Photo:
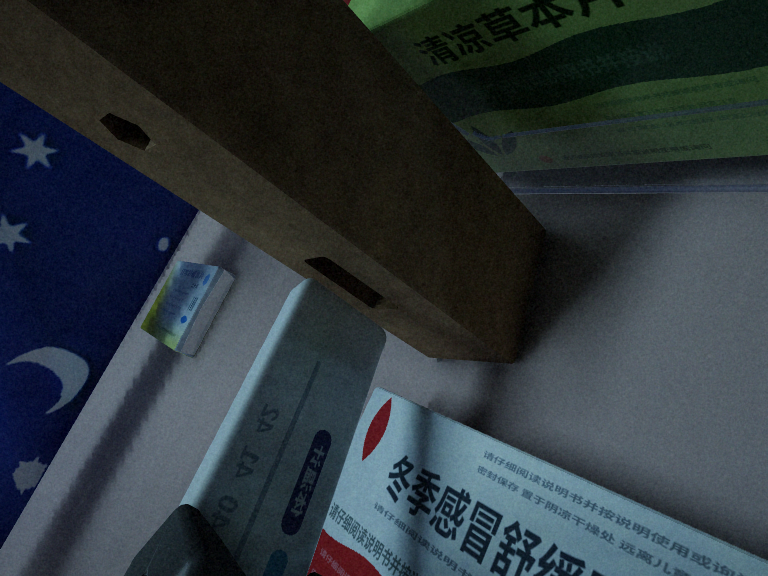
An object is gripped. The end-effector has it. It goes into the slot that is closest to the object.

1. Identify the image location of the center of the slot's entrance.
[351, 285]
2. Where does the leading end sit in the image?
[342, 308]
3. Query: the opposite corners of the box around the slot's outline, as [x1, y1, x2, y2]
[304, 256, 397, 308]
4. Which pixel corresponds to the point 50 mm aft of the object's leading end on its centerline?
[269, 481]
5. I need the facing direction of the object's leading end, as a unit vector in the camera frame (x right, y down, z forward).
[0.27, -0.73, 0.62]
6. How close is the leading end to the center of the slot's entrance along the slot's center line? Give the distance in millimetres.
6.2 mm
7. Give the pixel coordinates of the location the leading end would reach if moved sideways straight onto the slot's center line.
[343, 305]
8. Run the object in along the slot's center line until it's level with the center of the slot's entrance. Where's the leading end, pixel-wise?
[349, 288]
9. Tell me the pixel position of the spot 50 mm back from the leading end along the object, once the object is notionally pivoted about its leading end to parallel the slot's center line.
[274, 492]
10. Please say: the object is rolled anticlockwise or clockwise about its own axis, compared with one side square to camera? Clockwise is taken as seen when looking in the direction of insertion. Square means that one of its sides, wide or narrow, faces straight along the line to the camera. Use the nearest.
Clockwise
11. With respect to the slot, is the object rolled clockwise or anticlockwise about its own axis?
Anticlockwise
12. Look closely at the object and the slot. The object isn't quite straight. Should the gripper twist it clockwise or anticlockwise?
clockwise
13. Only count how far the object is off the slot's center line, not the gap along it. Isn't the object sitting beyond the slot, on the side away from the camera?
Yes
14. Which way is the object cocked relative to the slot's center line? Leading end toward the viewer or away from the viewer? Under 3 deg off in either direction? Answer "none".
Away
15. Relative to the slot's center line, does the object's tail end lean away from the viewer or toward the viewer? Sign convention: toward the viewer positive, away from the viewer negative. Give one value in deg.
+18
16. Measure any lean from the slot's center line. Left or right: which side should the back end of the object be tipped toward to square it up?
Right
